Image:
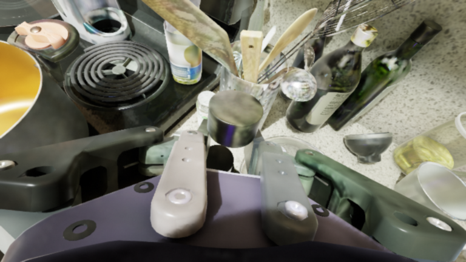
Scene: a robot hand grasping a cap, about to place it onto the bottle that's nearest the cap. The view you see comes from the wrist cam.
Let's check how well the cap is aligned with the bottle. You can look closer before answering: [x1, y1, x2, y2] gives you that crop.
[160, 80, 290, 210]
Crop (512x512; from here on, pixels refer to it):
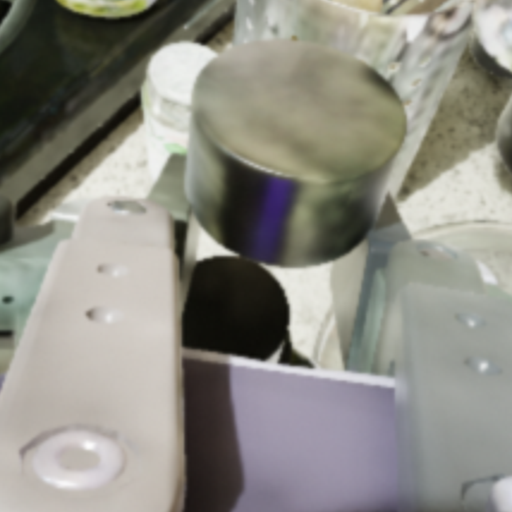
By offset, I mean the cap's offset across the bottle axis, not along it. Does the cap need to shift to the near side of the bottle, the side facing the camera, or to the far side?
near
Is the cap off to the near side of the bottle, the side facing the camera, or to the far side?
far
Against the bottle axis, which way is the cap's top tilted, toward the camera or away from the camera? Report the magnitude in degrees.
12 degrees away
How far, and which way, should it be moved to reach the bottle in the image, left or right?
5.4 mm left
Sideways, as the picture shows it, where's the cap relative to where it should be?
Too far right
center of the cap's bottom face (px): [281, 196]
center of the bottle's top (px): [227, 310]
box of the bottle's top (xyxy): [163, 254, 289, 371]
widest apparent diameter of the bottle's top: 128 px
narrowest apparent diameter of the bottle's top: 117 px
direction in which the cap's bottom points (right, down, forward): [-0.15, 0.68, 0.72]
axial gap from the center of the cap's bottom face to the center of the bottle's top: 36.7 mm
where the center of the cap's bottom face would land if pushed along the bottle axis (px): [258, 295]
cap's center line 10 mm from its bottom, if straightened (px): [290, 159]
